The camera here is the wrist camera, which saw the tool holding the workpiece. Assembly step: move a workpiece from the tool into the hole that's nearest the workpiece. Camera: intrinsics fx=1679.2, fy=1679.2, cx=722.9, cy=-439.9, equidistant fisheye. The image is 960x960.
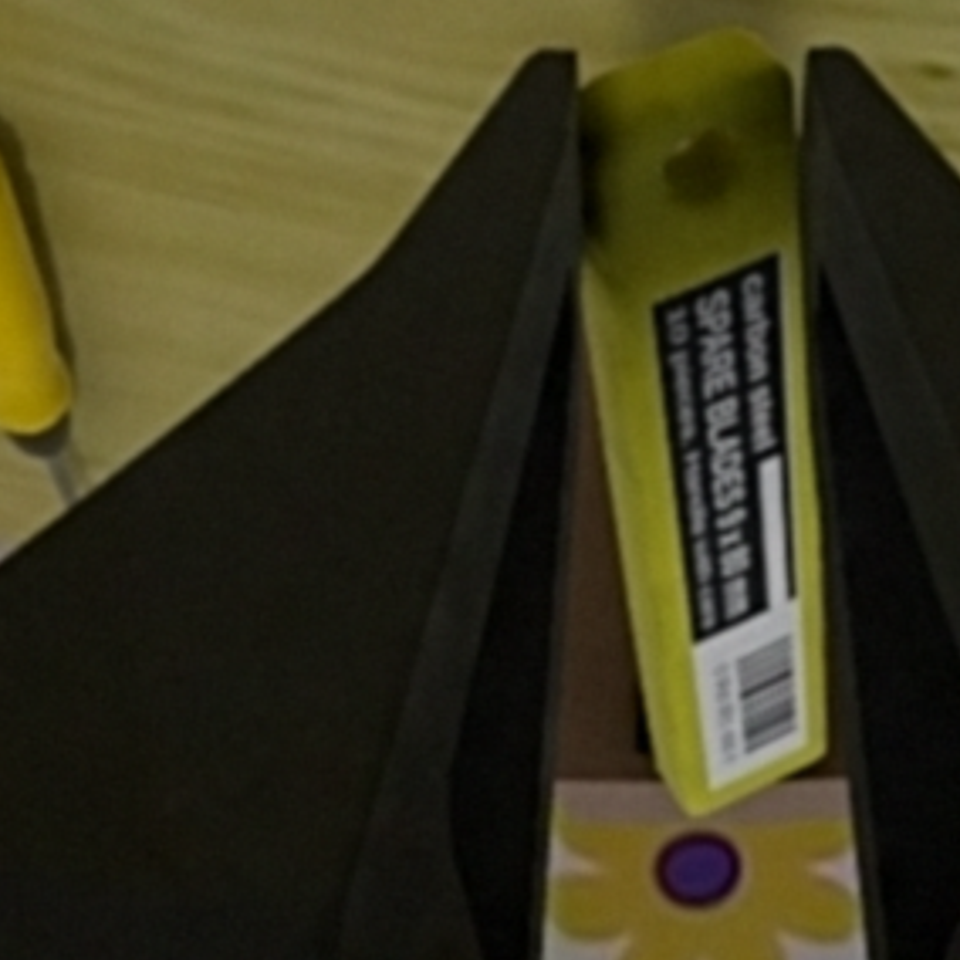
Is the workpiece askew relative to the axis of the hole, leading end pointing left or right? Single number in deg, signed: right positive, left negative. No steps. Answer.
1

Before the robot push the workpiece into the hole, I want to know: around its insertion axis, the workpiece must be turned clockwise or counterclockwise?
Clockwise

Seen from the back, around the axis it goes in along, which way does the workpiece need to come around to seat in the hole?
Clockwise

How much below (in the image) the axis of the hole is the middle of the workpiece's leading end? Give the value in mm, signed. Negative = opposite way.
7

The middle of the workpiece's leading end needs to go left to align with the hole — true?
yes

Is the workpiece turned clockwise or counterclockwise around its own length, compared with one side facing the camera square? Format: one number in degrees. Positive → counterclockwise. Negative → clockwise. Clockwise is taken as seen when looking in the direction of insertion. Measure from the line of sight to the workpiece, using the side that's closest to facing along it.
25

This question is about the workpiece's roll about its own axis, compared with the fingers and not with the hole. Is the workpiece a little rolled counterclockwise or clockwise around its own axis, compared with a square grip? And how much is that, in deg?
27 degrees counterclockwise

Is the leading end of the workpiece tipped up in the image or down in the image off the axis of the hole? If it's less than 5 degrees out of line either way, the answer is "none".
down

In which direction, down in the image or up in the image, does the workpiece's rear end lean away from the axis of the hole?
up

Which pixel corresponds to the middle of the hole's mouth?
(706, 716)

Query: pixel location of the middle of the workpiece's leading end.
(742, 763)

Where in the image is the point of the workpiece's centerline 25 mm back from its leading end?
(732, 657)

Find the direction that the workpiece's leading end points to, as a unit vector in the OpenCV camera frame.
[0.05, 0.92, 0.39]

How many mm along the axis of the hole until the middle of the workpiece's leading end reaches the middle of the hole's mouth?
Hard to tell when looking along the axis: probably 0 to 9 mm. A look from the side would settle it.

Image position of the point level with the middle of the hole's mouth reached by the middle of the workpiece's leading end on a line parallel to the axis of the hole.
(743, 770)

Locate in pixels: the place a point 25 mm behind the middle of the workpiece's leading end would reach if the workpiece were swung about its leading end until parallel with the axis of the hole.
(736, 709)
